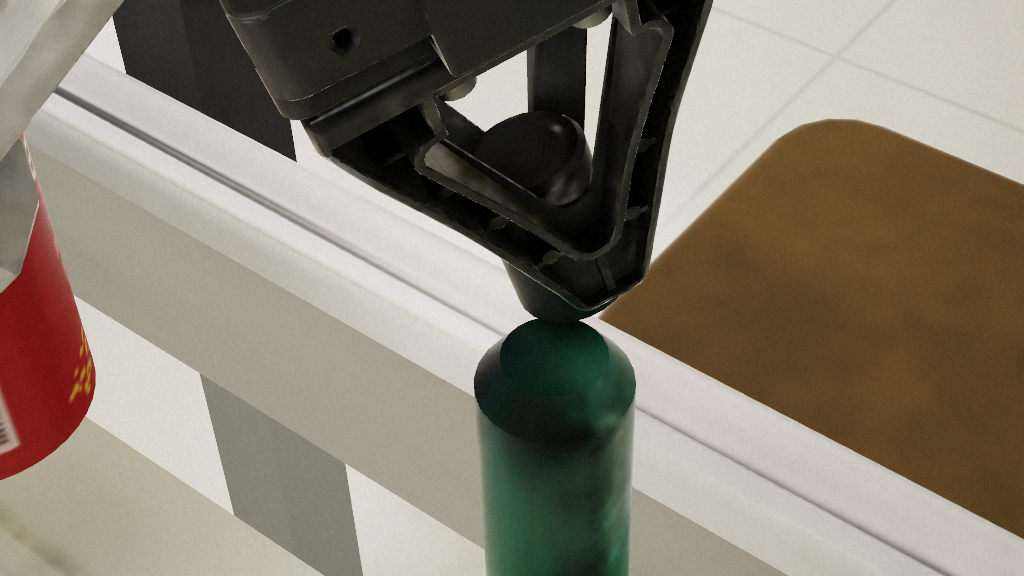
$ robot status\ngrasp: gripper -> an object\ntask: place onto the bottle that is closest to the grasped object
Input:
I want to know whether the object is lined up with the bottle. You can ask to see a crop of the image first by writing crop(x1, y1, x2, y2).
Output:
crop(420, 50, 860, 490)
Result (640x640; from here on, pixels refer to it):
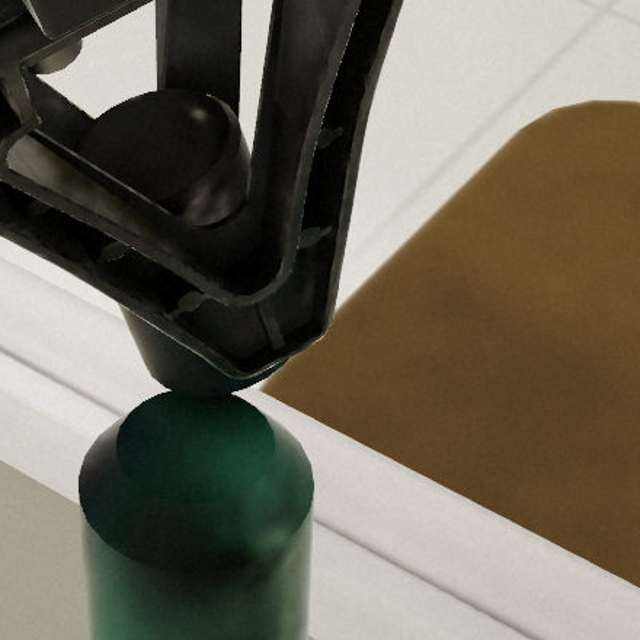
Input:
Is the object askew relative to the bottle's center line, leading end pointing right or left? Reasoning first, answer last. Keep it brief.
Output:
Leading end at (223,331)
30 mm back along its center line: (152,155)
If it were straight, that would be at (223,142)
The difference has a component of 71.1 px left
At about 8.83 px/mm, that's 71.1 / 8.83 = 8.1 mm
Its top leans asin(8.1 / 30) = 16° that way, so its leading end points right
Final answer: Right
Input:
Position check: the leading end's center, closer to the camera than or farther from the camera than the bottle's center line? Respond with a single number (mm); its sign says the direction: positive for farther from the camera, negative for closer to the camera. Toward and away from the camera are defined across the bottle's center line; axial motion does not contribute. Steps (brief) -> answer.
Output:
Leading end at (223,331), bottle at (195,444)
Gap along the axis ≈ 3.7 mm
Pushed straight on, it lands at (223,352)
Its miss has a component of 91.5 px farther from the camera
Scale that way ≈ 5.94 px/mm
Offset = 91.5 / 5.94 = 15.4 mm
Final answer: +15.4
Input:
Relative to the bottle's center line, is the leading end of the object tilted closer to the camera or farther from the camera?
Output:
Farther
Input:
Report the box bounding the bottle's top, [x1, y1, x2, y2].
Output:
[110, 383, 280, 508]
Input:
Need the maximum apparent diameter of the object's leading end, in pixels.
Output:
172 px
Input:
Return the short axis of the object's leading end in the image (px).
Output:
119 px
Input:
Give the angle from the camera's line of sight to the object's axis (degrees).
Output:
46°
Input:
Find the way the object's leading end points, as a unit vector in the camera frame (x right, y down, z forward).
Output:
[0.29, 0.66, 0.69]
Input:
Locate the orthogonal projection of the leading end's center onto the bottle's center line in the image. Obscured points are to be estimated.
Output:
(195,423)
